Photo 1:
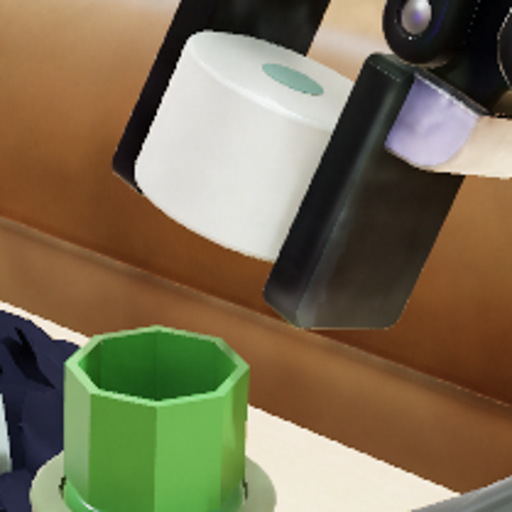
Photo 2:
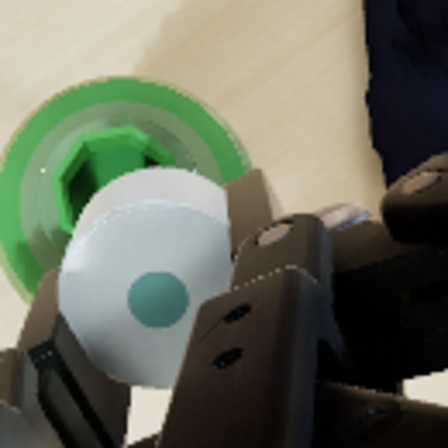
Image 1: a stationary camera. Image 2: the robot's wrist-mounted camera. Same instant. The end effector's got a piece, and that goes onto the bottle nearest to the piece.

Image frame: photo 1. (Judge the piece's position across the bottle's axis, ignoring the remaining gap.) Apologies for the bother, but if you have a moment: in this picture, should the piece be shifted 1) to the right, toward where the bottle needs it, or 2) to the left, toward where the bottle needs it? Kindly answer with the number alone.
2
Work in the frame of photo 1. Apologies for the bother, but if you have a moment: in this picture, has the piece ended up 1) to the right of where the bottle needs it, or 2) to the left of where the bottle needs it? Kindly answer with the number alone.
1
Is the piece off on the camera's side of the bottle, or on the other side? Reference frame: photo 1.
the other side
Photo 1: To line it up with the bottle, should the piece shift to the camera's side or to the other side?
the camera's side
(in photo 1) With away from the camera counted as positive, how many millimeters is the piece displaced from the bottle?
10.5 mm
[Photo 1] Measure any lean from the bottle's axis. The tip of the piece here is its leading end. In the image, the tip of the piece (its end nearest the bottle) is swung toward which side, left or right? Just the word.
left
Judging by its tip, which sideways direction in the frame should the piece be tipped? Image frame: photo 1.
Right
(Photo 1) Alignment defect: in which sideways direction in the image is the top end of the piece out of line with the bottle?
Right
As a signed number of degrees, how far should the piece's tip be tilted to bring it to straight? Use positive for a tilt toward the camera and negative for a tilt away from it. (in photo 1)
-2°
